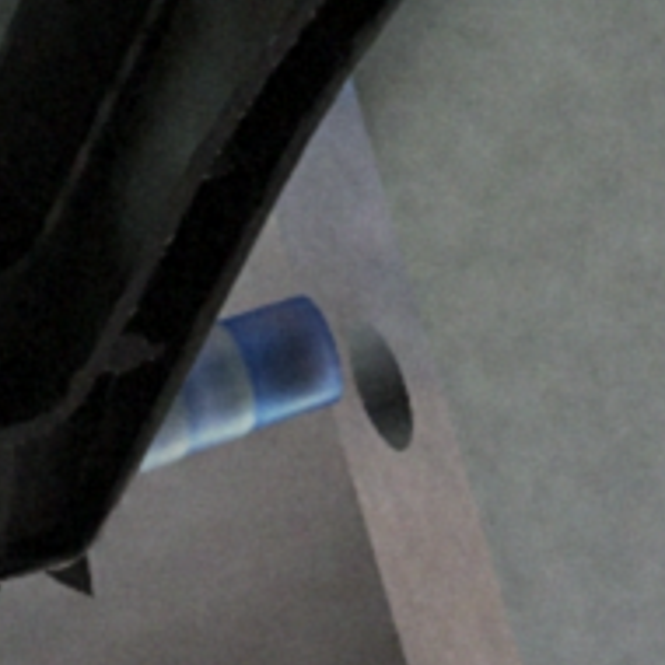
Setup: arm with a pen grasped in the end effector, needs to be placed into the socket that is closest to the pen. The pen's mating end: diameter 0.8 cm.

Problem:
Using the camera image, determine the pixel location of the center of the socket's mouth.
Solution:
(380, 384)
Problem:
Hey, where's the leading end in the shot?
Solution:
(323, 347)
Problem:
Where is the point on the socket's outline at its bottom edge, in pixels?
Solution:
(403, 451)
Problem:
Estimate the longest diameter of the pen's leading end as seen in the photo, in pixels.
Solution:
114
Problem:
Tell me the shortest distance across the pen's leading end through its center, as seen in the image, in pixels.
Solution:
40
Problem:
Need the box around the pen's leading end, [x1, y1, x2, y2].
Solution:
[297, 293, 349, 401]
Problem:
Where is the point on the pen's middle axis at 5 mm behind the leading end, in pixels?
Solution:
(254, 369)
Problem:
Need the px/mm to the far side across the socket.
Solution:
5.1
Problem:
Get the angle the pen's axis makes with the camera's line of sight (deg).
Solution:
70
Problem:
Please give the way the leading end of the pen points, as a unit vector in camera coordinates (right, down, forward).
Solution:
[0.89, -0.27, 0.37]
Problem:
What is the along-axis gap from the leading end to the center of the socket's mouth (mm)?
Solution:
3
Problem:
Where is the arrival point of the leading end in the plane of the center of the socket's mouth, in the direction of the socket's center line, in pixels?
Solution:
(364, 333)
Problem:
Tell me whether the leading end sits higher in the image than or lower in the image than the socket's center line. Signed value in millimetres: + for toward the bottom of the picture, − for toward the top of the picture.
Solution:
-4
